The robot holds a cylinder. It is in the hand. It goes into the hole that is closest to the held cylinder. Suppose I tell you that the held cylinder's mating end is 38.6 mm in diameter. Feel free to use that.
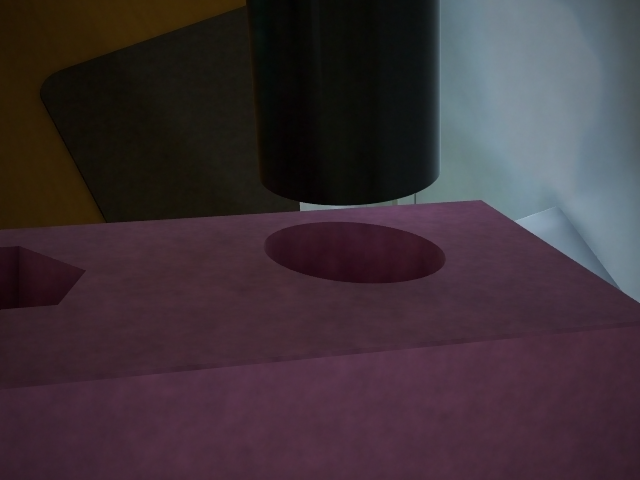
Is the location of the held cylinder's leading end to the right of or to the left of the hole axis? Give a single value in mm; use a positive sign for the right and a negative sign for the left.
-2
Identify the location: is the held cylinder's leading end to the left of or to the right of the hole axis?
Left
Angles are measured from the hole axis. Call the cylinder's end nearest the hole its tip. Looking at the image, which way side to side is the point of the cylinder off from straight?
Right
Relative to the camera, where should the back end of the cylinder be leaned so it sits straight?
Away from the camera
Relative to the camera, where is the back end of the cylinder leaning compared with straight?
Toward the camera
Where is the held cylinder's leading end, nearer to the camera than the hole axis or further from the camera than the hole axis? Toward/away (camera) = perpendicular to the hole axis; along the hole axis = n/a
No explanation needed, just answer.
Nearer
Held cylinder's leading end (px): (349, 172)
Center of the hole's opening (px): (354, 250)
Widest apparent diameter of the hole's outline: 182 px
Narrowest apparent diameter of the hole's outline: 60 px
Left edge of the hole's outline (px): (263, 243)
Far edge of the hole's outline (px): (356, 222)
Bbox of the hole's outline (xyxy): [263, 221, 445, 283]
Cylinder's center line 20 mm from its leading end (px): (346, 80)
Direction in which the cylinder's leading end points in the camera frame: [0.04, 0.92, 0.39]
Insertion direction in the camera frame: [-0.07, 0.94, 0.32]
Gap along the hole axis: 21 mm
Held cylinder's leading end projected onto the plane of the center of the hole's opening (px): (342, 265)
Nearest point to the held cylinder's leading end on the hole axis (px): (361, 160)
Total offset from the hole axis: 10 mm
